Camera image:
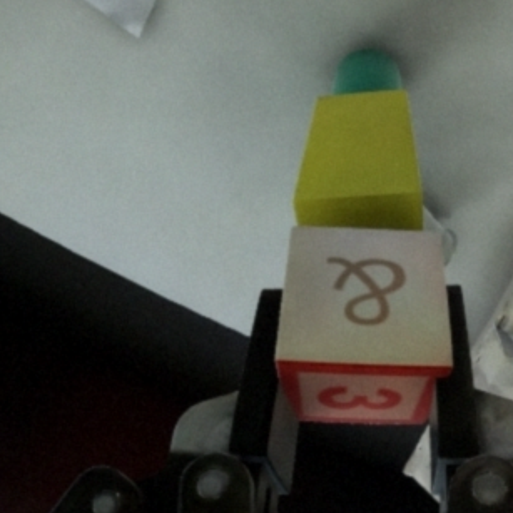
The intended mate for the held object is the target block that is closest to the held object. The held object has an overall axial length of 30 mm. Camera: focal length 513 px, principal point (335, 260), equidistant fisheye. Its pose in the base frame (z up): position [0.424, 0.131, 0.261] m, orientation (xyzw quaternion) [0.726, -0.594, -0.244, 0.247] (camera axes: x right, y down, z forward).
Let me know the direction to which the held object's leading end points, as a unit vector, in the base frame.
[0.21, 0.05, -0.98]
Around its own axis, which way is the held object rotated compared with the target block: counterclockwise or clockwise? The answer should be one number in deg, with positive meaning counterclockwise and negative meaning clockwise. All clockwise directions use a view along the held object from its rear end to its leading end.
-9
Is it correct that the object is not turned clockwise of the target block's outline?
No
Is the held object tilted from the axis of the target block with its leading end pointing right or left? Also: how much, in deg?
1° left
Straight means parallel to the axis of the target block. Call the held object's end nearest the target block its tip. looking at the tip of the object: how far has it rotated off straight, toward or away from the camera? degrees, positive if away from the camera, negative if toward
-12°
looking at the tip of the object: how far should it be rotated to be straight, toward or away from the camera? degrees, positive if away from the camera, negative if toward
+12°
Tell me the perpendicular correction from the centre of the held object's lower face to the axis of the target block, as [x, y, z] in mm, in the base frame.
[0.3, 0.2, 0.0]
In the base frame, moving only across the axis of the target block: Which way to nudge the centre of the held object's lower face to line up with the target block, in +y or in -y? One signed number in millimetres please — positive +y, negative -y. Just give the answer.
0.2
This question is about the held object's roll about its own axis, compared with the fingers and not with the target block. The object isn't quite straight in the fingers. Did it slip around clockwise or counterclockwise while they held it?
It slipped around clockwise, 7 degrees.
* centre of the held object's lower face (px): (362, 271)
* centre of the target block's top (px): (362, 247)
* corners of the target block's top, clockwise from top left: (290, 200), (422, 191), (425, 289), (311, 295)
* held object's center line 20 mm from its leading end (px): (361, 352)
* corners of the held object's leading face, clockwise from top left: (290, 224), (441, 230), (419, 309), (297, 304)
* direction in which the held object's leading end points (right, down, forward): [0.04, -0.80, 0.60]
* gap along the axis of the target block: 8.0 mm
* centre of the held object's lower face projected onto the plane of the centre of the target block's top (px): (363, 248)
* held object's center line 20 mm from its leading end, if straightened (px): (360, 340)
